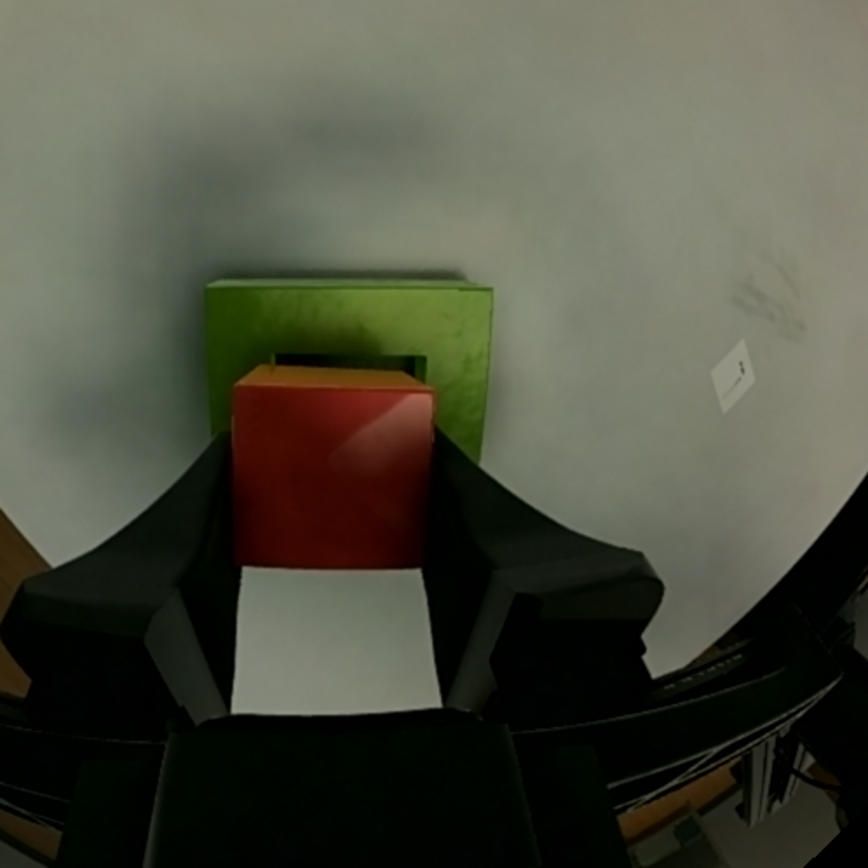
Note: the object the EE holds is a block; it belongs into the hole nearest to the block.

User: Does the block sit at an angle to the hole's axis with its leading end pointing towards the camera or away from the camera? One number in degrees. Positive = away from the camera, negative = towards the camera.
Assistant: 9
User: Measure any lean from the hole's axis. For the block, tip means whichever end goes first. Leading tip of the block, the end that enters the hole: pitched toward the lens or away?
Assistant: Away
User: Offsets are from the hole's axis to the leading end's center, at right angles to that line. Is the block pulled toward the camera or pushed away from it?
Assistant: pulled
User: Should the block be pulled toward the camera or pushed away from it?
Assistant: pushed
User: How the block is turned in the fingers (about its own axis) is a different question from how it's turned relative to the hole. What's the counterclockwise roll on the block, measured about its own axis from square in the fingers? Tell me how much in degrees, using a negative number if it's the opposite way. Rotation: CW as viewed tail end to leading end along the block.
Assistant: -3
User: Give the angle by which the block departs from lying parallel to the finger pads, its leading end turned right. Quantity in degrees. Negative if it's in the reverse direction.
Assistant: 0
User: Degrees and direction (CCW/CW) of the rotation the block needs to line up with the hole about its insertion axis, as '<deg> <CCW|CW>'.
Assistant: 2 CCW
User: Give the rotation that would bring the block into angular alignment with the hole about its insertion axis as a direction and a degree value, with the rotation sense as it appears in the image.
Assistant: anticlockwise 2 deg
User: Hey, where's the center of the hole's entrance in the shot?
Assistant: [348, 427]
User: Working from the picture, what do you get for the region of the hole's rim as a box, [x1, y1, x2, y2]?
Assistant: [270, 352, 427, 494]
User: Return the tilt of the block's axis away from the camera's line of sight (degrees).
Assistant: 13
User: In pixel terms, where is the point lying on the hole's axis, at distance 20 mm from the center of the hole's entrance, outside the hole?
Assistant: [353, 455]
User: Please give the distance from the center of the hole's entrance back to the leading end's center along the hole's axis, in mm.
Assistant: 9
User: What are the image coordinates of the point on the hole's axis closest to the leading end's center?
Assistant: [350, 439]
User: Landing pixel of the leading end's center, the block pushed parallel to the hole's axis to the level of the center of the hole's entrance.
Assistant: [328, 427]
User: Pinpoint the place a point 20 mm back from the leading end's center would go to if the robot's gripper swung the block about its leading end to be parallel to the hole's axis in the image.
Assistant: [331, 470]
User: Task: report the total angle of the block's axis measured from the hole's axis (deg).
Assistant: 9
